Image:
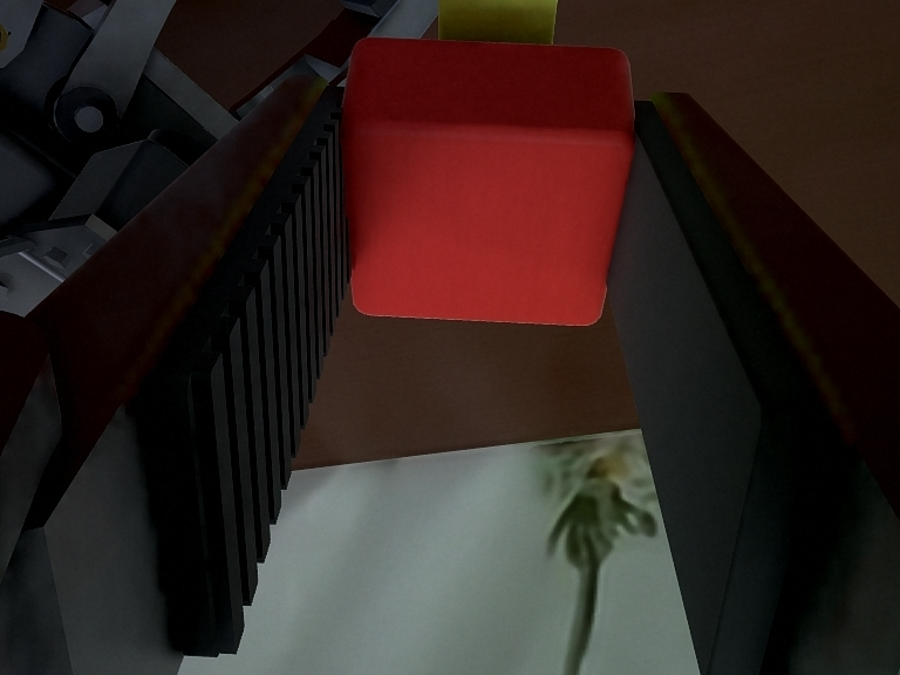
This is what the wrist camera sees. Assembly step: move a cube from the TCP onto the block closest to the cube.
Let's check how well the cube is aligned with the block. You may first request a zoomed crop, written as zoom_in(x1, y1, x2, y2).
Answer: zoom_in(290, 0, 670, 380)
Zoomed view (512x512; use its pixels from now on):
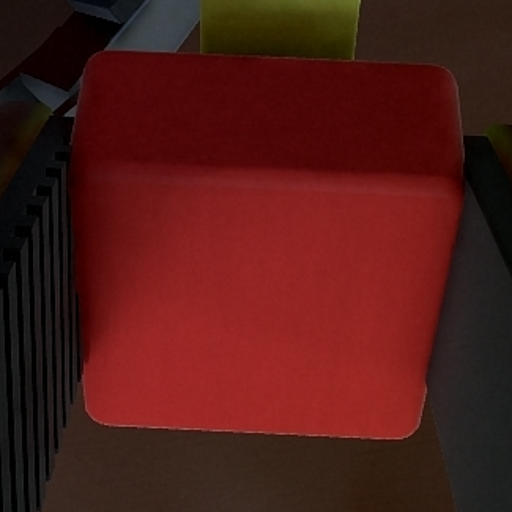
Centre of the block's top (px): (272, 124)
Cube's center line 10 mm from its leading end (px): (259, 276)
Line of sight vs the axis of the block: 37°
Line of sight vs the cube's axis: 41°
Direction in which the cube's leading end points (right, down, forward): [0.05, -0.79, 0.62]
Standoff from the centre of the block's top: 6.7 mm
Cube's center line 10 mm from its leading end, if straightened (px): (256, 275)
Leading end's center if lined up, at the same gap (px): (269, 173)
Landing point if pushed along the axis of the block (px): (266, 147)

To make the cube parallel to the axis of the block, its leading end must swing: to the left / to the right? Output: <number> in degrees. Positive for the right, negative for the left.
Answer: 1

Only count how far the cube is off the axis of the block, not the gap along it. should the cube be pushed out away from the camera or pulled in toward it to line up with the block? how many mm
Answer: pulled in toward the camera, 2.5 mm

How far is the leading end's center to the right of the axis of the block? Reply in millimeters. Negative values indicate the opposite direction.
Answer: -0.4

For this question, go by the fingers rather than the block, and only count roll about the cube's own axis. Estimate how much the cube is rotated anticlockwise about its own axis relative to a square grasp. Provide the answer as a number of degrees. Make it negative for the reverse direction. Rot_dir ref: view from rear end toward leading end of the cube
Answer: 0
